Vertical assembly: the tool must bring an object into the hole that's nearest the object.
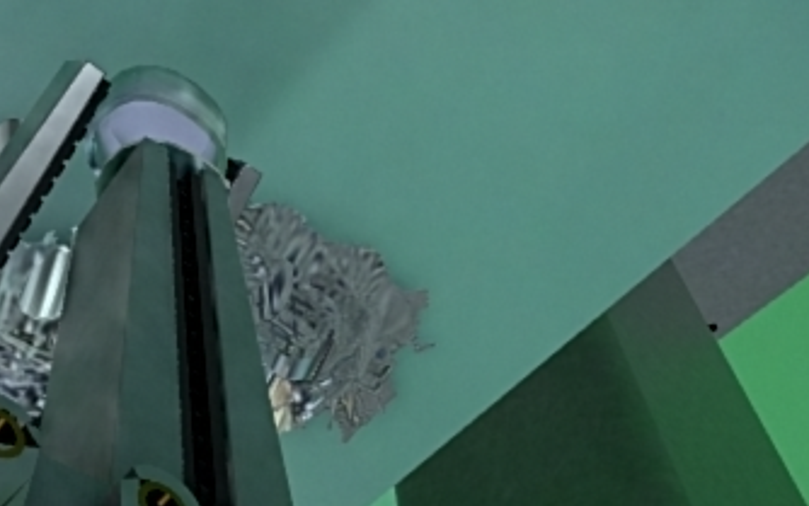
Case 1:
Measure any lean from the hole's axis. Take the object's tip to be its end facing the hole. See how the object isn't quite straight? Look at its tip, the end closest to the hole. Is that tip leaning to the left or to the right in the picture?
Left
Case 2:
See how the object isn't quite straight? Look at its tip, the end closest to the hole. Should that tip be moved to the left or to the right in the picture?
Right
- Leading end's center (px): x=162, y=193
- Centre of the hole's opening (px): x=155, y=155
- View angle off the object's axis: 31.7°
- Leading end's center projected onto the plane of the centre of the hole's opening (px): x=166, y=156
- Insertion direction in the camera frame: [0.05, -0.52, 0.86]
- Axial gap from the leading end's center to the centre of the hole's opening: 13 mm
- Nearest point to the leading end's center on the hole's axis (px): x=151, y=192
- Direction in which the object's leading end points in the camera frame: [-0.02, -0.50, 0.87]
